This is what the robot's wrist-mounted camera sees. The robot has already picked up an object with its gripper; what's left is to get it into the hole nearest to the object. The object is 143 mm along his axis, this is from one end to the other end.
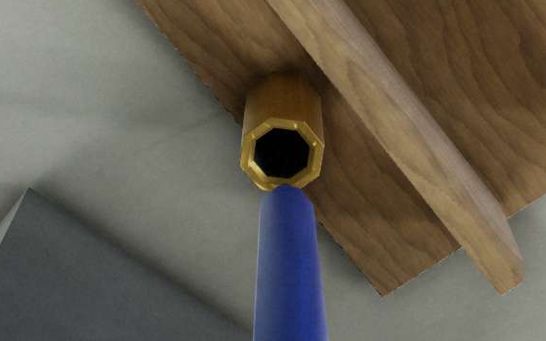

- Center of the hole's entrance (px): (281, 155)
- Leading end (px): (285, 189)
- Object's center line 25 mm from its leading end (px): (286, 228)
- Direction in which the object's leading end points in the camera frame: [0.01, -0.16, 0.99]
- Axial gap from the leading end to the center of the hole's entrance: 4 mm
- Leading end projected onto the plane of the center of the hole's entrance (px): (285, 180)
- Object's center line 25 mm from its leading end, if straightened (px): (285, 250)
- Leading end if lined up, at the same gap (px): (281, 164)

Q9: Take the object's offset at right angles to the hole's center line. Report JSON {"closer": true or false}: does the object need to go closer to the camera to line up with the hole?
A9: {"closer": true}

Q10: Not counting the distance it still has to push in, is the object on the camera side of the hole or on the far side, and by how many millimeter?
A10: On the far side, 6 mm.

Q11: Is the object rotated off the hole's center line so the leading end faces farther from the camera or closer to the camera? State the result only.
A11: Farther
